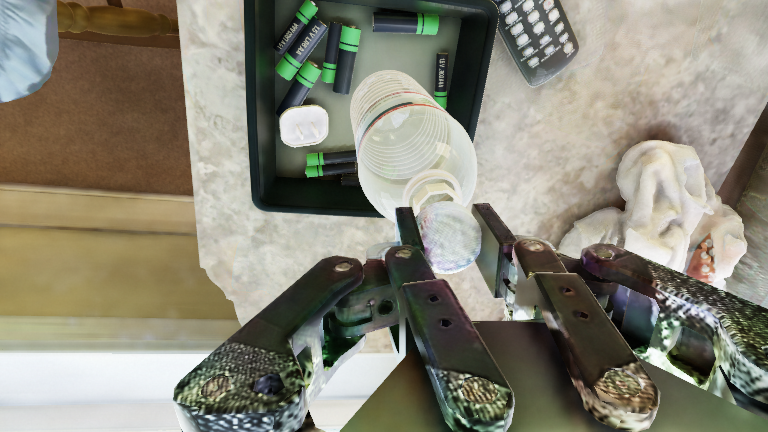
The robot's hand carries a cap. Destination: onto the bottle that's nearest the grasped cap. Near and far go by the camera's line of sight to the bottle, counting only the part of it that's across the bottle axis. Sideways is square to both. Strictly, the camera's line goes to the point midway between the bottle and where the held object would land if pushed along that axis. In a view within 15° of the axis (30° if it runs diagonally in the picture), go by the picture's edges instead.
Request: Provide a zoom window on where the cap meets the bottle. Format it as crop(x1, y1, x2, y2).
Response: crop(380, 140, 510, 270)
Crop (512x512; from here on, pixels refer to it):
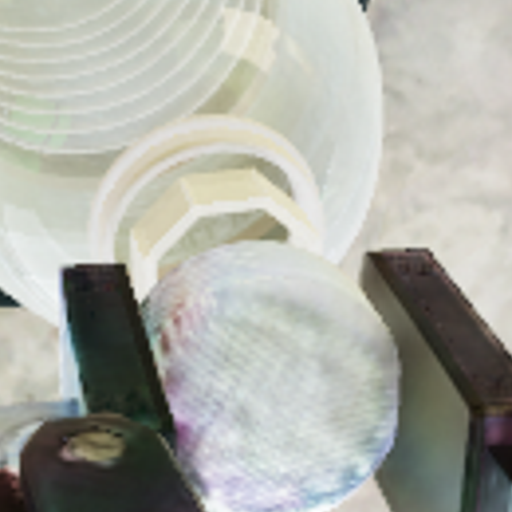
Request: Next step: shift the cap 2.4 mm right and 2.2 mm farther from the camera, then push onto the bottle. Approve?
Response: Not yet. Tilt the cap's tail end 9 degrees farther from the camera, pivoting on its leading end. Then make that move, and slide it straight on.
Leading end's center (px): (249, 367)
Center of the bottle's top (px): (232, 281)
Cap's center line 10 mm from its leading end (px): (269, 406)
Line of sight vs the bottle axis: 31 degrees
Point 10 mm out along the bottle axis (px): (254, 325)
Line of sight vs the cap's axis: 25 degrees
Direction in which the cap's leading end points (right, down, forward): [-0.06, -0.33, 0.94]
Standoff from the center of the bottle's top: 20.0 mm
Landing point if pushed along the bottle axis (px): (206, 275)
